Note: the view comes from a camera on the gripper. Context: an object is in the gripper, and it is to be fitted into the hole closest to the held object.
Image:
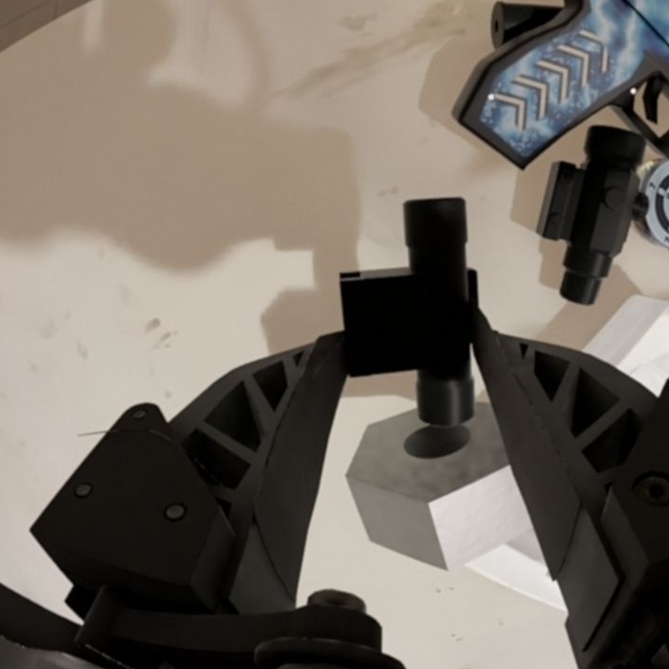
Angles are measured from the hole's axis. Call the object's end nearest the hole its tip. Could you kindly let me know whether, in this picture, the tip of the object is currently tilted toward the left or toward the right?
The tip is tilted toward the left.
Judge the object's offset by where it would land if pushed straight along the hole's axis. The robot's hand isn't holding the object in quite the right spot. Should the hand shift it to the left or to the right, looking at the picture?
It should shift it to the left.
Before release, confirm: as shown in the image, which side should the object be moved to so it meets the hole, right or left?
Left
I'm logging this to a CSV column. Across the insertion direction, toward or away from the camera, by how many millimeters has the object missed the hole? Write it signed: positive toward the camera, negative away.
2.2
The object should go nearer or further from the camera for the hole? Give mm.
Further, 2.2 mm.
